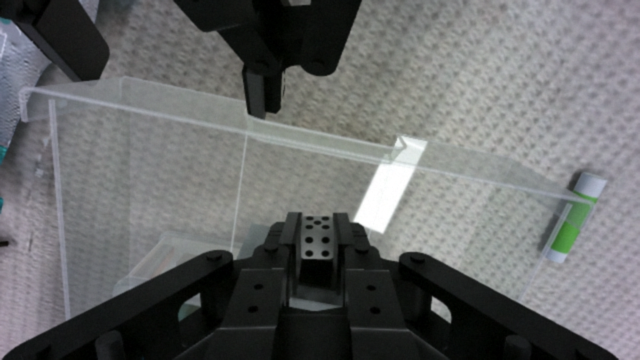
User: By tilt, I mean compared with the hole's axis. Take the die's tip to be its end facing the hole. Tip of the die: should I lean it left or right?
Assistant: Left.
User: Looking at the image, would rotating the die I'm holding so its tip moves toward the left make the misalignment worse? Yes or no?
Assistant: No
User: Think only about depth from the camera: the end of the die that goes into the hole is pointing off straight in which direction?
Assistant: Away from the camera
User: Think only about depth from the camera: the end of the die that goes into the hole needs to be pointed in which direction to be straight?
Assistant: Toward the camera
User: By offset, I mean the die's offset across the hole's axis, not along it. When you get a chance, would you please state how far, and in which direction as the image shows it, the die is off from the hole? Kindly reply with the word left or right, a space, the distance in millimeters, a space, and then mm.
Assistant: left 1.2 mm
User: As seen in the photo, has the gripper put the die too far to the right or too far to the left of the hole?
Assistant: It has put it too far to the left.
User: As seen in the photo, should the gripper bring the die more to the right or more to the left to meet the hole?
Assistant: It should bring it more to the right.
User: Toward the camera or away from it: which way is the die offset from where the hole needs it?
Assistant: Away
